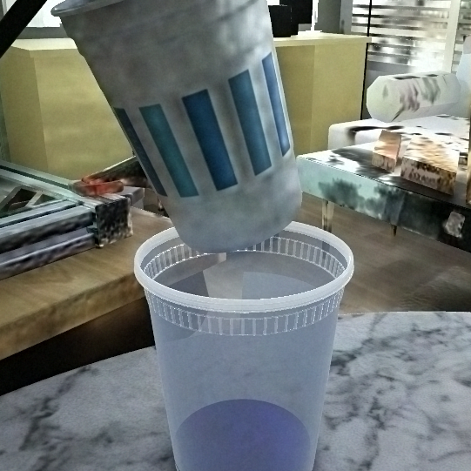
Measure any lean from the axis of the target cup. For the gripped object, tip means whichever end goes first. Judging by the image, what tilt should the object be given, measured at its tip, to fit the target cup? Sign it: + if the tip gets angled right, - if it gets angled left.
-17°
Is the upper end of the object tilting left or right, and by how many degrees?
Left, 17 degrees
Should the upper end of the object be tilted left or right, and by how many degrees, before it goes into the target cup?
Right, 17 degrees
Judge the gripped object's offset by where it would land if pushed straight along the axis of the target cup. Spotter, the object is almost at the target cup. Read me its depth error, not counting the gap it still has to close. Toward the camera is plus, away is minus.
-5.9 mm
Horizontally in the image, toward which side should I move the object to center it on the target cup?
The right.
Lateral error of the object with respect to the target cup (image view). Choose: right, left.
Left
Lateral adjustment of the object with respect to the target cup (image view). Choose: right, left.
Right
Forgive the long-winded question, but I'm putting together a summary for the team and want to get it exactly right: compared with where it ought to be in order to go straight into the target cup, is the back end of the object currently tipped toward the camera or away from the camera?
Toward
